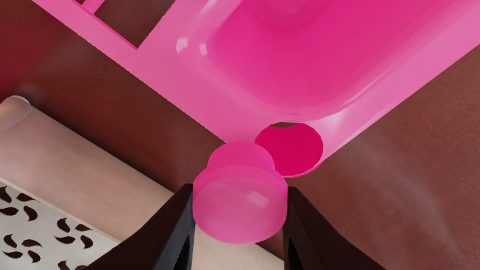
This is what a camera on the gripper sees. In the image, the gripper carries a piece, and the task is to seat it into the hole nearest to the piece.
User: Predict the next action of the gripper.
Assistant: Shift the piece 16 mm to the right. Then guide it straight in.

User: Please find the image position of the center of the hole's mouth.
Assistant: (287, 149)

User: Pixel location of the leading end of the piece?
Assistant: (240, 168)

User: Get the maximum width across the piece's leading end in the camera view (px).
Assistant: 67

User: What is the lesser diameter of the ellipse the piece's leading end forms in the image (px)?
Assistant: 52

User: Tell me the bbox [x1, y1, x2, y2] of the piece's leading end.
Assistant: [207, 140, 274, 193]

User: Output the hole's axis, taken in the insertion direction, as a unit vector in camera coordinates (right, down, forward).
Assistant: [0.03, -0.57, 0.82]

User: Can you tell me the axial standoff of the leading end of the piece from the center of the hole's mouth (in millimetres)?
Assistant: 9

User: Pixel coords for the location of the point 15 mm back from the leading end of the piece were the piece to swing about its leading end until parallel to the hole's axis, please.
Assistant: (239, 200)

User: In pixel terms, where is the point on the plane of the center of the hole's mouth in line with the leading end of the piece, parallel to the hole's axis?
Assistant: (241, 151)
